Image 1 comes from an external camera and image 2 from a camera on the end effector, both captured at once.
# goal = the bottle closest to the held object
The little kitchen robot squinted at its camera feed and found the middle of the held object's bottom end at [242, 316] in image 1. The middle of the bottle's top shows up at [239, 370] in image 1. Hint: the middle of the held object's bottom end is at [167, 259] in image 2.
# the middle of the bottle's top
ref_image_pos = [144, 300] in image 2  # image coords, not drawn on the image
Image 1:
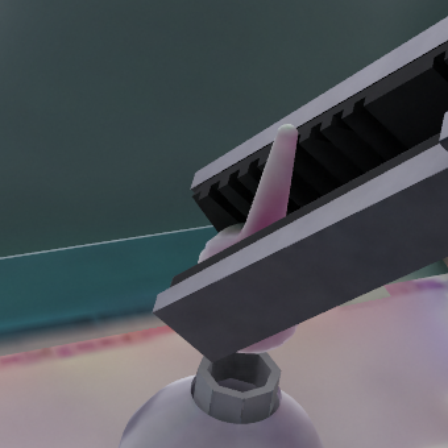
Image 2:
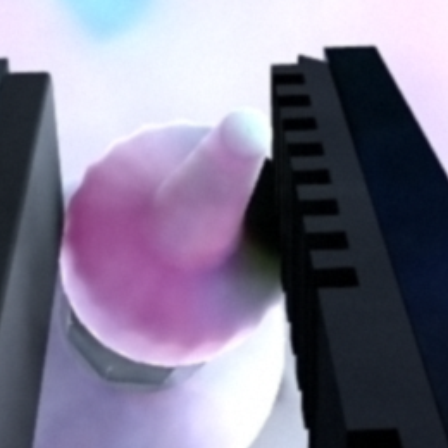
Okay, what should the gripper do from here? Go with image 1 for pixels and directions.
Swing the held object's tail end 3.2° left, pivoting on its bottom. Shift the held object 1 mm right and 1 mm to the near side. Then slide it straight on.
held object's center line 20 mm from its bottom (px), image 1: [267, 213]
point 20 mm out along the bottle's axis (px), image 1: [255, 269]
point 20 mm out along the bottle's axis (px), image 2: [174, 235]
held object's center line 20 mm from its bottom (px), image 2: [200, 197]
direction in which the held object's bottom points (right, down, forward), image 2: [-0.16, 0.13, 0.98]
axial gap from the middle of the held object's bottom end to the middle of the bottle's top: 10 mm
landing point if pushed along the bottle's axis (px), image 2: [152, 289]
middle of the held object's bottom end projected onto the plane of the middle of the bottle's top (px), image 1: [234, 366]
